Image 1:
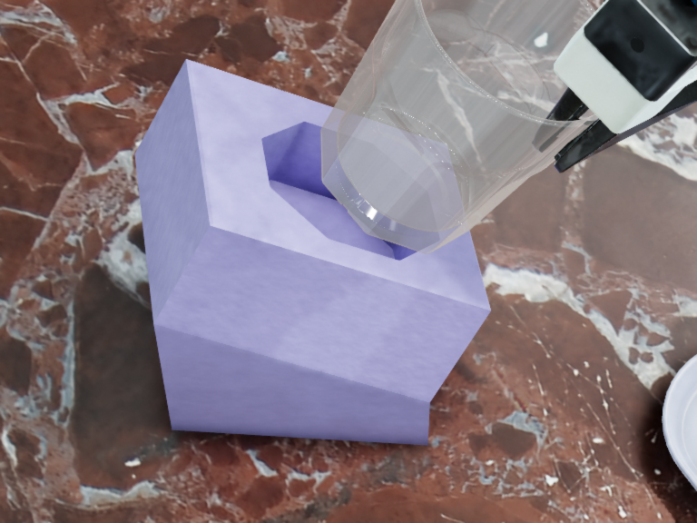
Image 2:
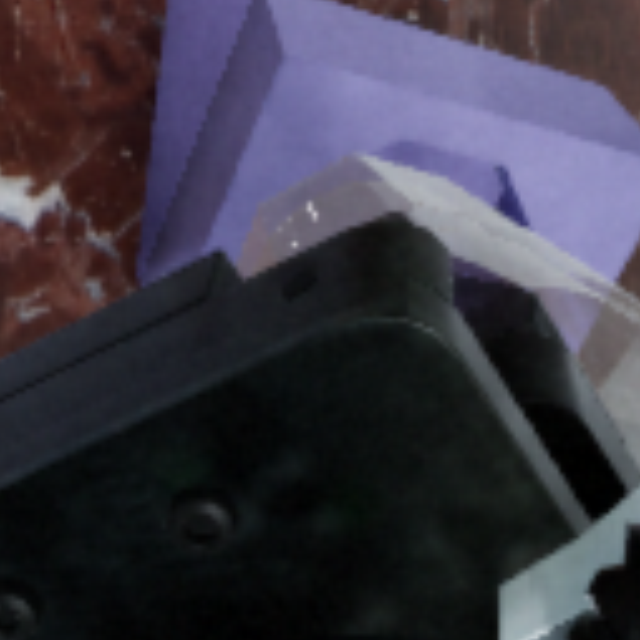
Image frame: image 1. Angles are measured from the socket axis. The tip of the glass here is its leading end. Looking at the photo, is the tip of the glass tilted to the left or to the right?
To the left.
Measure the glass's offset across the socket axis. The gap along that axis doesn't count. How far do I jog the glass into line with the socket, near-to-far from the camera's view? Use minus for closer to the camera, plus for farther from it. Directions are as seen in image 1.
-7.0 mm
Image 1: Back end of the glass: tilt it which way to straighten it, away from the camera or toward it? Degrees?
Away from the camera, 10.6°
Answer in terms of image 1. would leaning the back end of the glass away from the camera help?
yes
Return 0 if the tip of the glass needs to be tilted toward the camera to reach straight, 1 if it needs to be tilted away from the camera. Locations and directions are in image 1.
0
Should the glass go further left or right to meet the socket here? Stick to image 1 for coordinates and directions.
left
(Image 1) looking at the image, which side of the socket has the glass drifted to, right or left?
right
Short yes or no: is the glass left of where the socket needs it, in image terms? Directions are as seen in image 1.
No
